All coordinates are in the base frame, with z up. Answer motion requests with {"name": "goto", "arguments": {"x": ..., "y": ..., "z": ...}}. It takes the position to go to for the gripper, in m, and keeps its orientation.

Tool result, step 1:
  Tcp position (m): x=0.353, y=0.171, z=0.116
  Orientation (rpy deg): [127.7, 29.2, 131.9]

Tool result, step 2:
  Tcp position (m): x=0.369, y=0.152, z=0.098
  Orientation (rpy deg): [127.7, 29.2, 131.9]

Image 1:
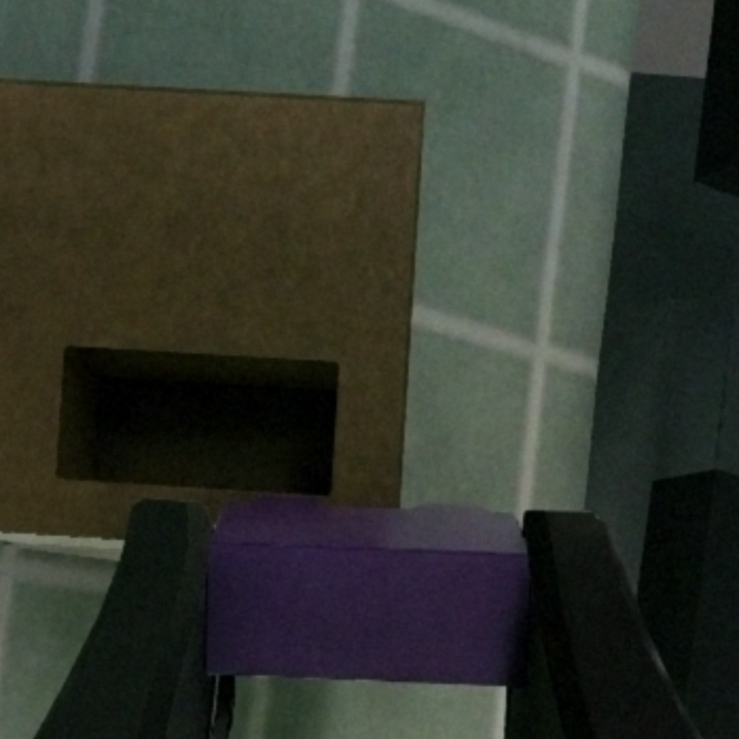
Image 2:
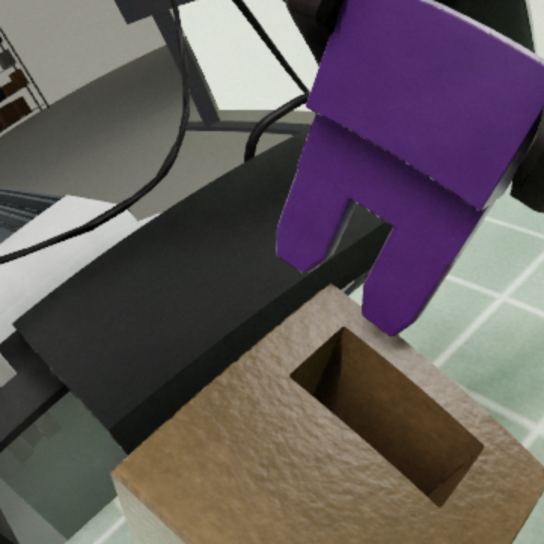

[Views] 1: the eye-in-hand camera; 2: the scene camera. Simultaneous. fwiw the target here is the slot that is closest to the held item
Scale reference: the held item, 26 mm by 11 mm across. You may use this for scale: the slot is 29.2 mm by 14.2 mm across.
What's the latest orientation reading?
[127.7, 29.2, 131.9]
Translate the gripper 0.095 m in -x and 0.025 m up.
{"name": "goto", "arguments": {"x": 0.274, "y": 0.152, "z": 0.123}}
